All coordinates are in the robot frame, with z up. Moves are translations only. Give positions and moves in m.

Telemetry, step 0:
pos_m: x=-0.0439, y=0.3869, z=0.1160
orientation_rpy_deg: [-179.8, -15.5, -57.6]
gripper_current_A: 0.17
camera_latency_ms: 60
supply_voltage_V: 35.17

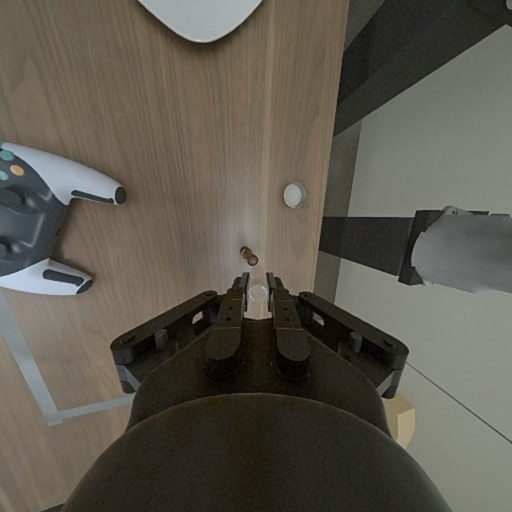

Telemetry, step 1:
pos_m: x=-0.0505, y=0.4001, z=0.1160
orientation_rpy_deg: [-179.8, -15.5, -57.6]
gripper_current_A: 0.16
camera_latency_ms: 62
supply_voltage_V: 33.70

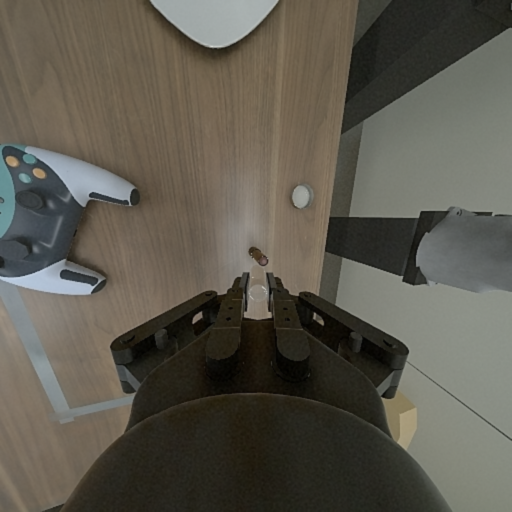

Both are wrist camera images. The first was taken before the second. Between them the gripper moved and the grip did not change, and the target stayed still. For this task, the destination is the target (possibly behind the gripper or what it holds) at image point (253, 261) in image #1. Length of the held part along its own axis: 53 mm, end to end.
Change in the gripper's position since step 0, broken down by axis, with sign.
x=-0.0066, y=0.0132, z=0.0000
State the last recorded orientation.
[-179.8, -15.5, -57.6]
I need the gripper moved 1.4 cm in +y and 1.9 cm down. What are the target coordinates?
x=-0.0505, y=0.4141, z=0.0970
